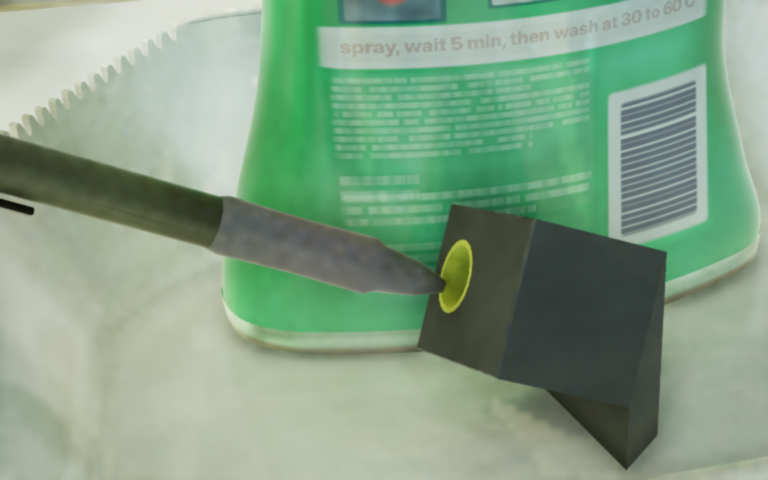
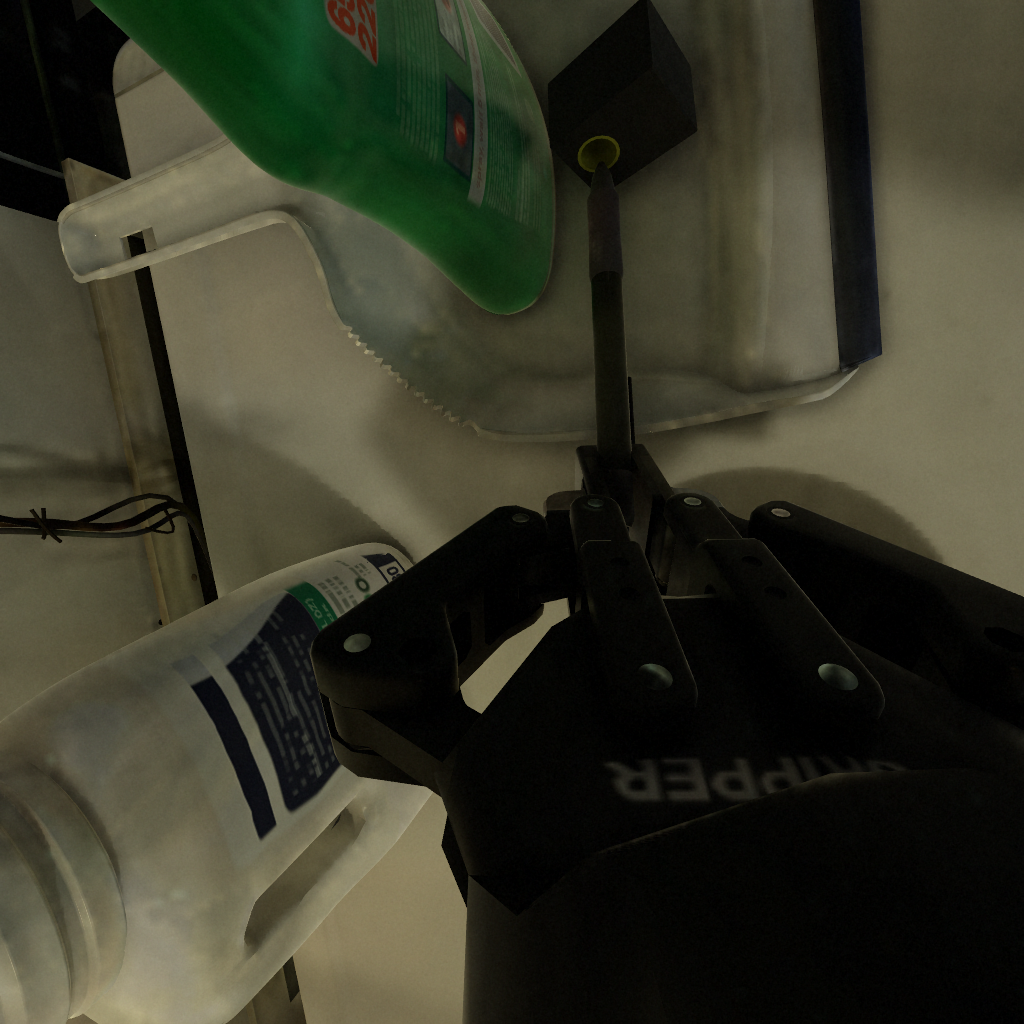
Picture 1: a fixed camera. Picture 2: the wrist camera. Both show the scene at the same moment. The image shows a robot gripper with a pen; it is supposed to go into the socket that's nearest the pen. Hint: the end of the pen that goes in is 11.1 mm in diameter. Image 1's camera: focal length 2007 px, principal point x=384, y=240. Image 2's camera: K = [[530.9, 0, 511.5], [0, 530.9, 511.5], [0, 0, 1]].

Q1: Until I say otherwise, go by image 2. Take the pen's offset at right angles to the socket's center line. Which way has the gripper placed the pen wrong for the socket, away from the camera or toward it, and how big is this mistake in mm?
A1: Away from the camera, 2.4 mm.
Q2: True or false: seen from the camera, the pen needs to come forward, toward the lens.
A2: True
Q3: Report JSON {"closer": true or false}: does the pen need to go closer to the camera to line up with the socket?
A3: {"closer": true}
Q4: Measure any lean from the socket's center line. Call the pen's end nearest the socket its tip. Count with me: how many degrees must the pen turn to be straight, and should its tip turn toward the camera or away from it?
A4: 2 degrees, toward the camera.
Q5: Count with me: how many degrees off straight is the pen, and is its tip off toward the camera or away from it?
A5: 2 degrees, away from the camera.
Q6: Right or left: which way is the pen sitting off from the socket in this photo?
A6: right
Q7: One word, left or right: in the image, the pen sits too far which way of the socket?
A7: right
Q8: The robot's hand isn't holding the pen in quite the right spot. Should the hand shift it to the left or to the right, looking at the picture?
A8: It should shift it to the left.
